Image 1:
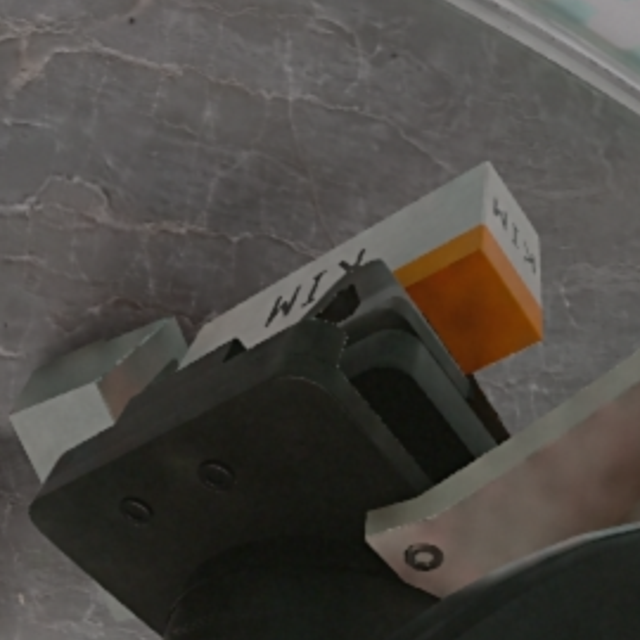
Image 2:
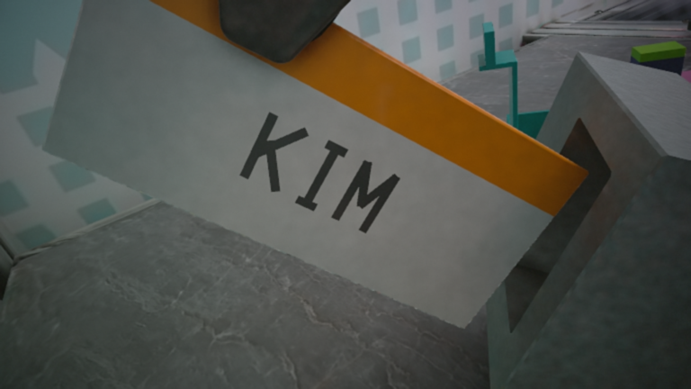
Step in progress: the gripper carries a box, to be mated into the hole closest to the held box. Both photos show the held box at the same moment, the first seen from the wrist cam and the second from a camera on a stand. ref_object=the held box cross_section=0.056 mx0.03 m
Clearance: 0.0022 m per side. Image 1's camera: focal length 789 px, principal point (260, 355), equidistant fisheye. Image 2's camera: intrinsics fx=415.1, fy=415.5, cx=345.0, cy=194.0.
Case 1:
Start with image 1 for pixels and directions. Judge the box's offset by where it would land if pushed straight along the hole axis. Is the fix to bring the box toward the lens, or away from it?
Toward the lens, 3.1 mm.
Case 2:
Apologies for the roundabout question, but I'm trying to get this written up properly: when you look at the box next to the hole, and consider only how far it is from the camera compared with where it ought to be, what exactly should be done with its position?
Move it closer to the camera
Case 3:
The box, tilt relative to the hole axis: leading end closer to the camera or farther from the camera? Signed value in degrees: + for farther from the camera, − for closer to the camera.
21
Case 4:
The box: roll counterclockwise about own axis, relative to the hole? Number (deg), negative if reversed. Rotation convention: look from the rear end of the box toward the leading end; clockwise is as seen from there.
15
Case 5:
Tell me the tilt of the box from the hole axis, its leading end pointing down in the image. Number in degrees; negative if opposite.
5
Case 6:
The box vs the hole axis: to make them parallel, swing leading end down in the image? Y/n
No
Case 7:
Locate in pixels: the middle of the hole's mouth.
(174, 423)
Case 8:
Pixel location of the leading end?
(203, 403)
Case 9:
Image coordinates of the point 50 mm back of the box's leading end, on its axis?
(315, 345)
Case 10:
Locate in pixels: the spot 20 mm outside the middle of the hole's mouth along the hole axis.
(226, 404)
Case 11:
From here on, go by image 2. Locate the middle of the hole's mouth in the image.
(543, 228)
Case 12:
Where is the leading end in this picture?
(501, 232)
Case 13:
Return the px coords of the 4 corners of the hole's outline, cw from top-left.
(579, 116), (612, 173), (510, 335), (502, 261)
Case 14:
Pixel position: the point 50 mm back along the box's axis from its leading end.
(359, 160)
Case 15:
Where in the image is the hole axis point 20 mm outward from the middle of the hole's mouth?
(478, 210)
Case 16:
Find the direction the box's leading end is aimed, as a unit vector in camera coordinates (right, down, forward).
[0.88, 0.42, 0.23]
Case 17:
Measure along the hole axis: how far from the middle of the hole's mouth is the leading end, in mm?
11.6 mm
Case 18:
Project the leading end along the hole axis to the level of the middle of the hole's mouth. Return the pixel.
(539, 242)
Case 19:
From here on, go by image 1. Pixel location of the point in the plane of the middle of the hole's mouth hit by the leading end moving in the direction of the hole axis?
(173, 413)
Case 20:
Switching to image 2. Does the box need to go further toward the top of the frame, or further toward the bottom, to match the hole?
Further toward the top
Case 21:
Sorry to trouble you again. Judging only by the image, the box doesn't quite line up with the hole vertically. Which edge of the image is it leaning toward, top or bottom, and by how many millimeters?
Bottom, 4.4 mm
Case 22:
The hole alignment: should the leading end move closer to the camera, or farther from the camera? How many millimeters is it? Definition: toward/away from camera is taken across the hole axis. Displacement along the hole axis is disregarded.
Closer, 0.1 mm
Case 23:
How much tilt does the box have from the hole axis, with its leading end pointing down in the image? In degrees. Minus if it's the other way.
10
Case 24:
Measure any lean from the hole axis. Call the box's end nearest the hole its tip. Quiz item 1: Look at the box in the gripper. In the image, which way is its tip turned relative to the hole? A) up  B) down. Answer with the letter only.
B
